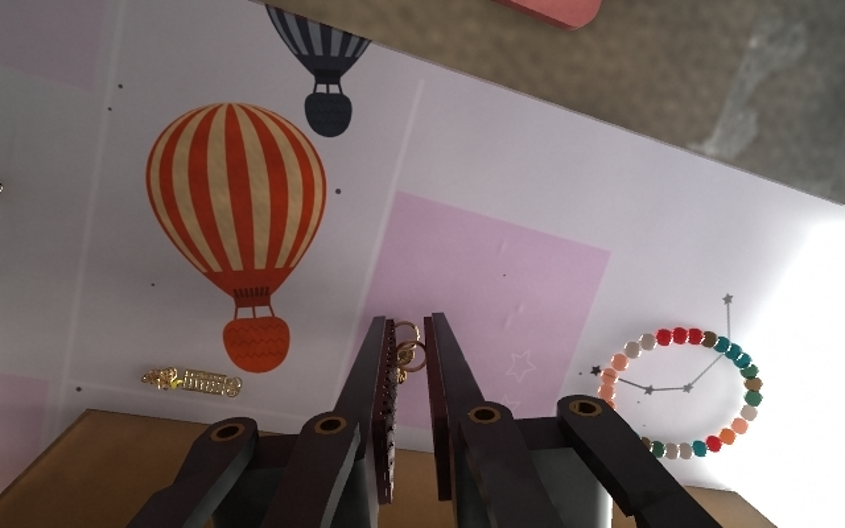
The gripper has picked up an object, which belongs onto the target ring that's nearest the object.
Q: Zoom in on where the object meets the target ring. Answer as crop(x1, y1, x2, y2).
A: crop(320, 260, 460, 400)
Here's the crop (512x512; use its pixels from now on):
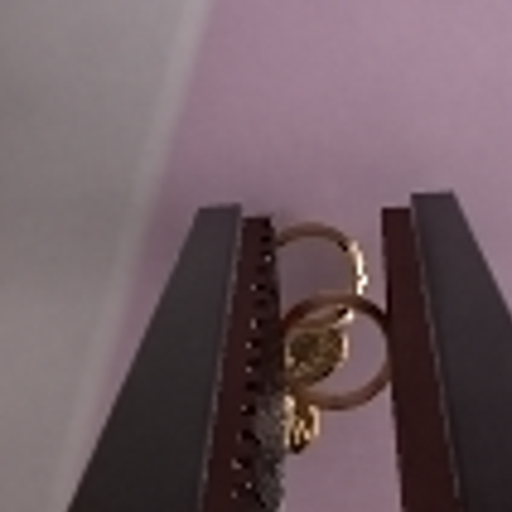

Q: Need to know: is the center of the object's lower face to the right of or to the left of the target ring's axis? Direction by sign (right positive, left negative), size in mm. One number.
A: 0

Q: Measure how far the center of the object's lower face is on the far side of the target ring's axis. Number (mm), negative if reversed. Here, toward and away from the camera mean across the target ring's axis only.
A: 0

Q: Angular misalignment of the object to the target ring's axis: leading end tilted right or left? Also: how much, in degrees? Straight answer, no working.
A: Right, 9°

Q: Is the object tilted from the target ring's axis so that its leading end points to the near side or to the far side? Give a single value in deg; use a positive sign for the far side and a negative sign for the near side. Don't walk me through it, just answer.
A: 0

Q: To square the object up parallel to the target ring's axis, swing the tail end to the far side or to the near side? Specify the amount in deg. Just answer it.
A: 0°
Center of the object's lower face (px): (332, 347)
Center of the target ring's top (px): (312, 284)
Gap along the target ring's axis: 16 mm
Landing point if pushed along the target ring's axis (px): (310, 285)
